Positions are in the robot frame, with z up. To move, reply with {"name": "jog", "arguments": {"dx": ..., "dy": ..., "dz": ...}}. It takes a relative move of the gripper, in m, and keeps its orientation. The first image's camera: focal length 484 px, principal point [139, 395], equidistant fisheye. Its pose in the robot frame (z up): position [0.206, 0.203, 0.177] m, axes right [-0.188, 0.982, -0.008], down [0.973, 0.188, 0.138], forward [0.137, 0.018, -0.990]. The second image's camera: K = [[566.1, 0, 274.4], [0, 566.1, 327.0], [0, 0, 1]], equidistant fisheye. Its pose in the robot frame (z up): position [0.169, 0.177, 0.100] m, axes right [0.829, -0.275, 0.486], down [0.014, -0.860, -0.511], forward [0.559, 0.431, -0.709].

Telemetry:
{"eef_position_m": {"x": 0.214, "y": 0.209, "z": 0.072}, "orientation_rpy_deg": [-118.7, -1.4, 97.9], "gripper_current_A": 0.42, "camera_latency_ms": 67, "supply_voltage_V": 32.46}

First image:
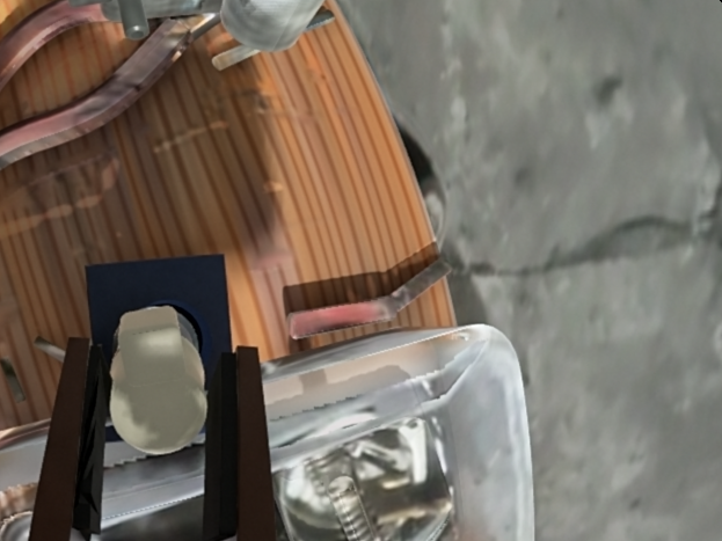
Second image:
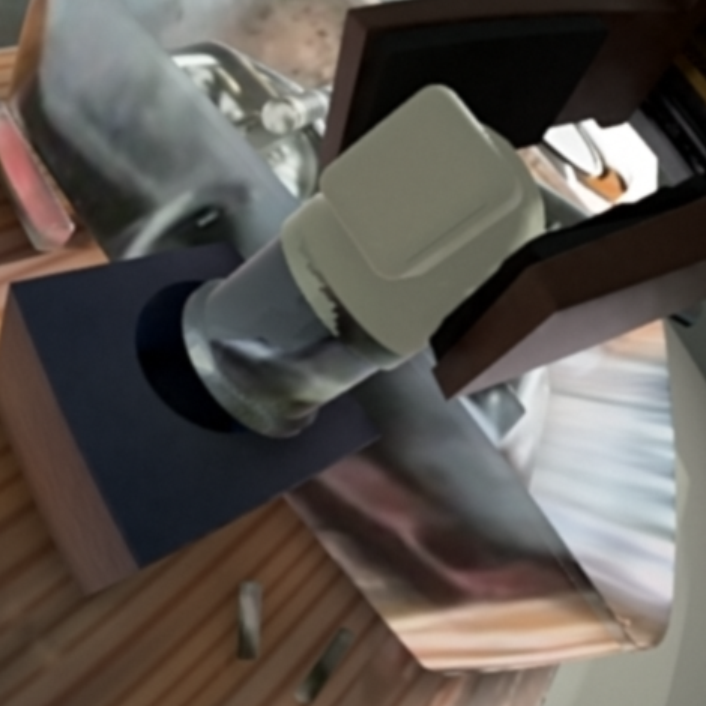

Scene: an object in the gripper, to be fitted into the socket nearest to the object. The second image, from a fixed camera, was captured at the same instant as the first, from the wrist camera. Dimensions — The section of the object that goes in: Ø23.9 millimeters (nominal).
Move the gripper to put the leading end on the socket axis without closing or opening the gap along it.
{"name": "jog", "arguments": {"dx": -0.002, "dy": 0.004, "dz": 0.000}}
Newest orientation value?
[-118.7, -1.4, 97.9]
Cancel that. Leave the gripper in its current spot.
{"name": "jog", "arguments": {"dx": 0.000, "dy": 0.000, "dz": 0.000}}
